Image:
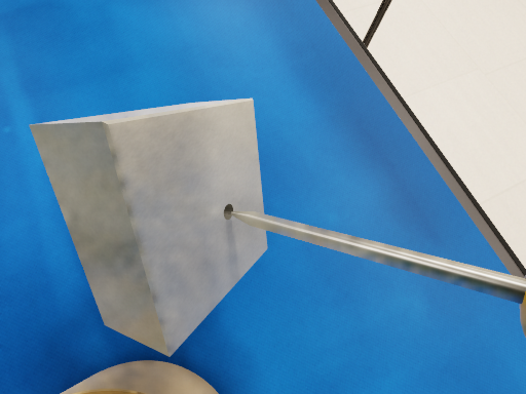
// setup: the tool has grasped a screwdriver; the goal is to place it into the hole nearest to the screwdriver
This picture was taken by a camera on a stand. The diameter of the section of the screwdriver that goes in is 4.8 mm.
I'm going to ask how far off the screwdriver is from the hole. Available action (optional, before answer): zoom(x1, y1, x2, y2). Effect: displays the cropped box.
zoom(210, 160, 320, 270)
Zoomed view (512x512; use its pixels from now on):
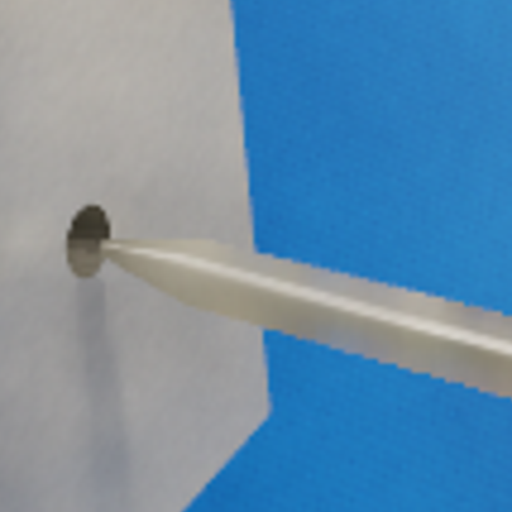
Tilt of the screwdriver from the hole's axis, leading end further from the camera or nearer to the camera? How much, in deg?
further, 9°
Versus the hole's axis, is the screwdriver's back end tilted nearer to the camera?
yes
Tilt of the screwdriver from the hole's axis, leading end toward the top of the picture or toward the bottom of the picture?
up
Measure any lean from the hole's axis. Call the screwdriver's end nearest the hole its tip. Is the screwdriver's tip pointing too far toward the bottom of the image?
No
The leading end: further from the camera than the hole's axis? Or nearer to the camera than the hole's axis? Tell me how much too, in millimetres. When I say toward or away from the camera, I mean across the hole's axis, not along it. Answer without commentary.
0 mm
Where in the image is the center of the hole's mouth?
[88, 241]
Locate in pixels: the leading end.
[106, 248]
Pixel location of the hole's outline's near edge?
[66, 238]
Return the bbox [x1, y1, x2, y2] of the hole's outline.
[65, 203, 110, 279]
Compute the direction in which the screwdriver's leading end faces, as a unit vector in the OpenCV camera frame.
[-0.78, -0.16, 0.61]
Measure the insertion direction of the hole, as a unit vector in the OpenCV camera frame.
[-0.88, -0.10, 0.47]
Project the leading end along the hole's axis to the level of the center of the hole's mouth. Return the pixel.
[86, 245]
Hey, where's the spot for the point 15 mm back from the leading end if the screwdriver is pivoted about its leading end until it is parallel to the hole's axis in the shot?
[286, 275]
